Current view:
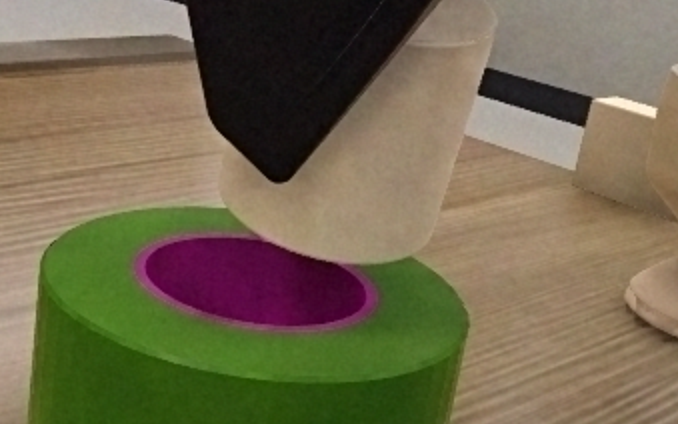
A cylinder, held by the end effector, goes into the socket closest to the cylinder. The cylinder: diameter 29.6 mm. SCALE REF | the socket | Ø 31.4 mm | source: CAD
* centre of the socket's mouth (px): (255, 277)
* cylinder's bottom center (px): (324, 203)
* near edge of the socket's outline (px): (246, 322)
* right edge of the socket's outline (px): (367, 295)
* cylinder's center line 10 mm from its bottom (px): (341, 138)
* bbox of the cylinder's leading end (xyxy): [217, 148, 432, 266]
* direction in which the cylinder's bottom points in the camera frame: [-0.17, 0.84, 0.52]
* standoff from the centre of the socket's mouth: 0.0131 m
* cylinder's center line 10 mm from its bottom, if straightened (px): (336, 131)
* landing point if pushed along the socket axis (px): (310, 292)
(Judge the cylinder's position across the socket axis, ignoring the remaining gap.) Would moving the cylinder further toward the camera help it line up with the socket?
No
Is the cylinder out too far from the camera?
No
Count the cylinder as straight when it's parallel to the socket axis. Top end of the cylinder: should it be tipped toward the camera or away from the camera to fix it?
away
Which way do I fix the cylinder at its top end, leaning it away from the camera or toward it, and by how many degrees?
Away from the camera, 12.3°
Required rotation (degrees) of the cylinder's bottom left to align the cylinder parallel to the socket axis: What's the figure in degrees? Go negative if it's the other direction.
-4.2
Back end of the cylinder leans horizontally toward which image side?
Right
